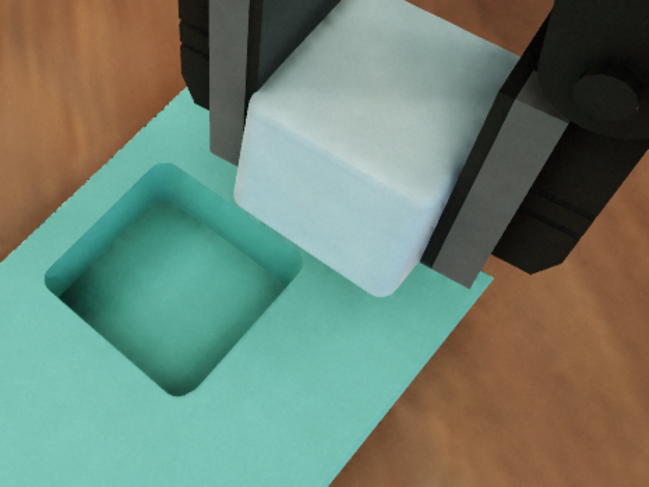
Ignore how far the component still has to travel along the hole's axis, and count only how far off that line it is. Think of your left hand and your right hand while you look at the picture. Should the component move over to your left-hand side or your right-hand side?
It should move over to the left-hand side.

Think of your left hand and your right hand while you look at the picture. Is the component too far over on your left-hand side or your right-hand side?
It's too far over on the right-hand side.

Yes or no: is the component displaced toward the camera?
No

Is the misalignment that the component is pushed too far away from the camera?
Yes

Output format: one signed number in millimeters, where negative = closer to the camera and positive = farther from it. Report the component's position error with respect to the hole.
8

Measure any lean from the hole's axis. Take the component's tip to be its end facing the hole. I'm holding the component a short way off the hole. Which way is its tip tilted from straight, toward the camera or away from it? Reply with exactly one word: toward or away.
toward

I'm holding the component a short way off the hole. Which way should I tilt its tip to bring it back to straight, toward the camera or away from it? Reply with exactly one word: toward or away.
away

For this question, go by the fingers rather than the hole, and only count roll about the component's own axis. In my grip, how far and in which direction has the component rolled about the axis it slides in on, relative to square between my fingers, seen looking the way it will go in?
5° clockwise

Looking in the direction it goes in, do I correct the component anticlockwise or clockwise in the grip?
anticlockwise

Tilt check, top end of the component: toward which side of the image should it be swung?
Right

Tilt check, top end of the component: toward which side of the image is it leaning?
Left
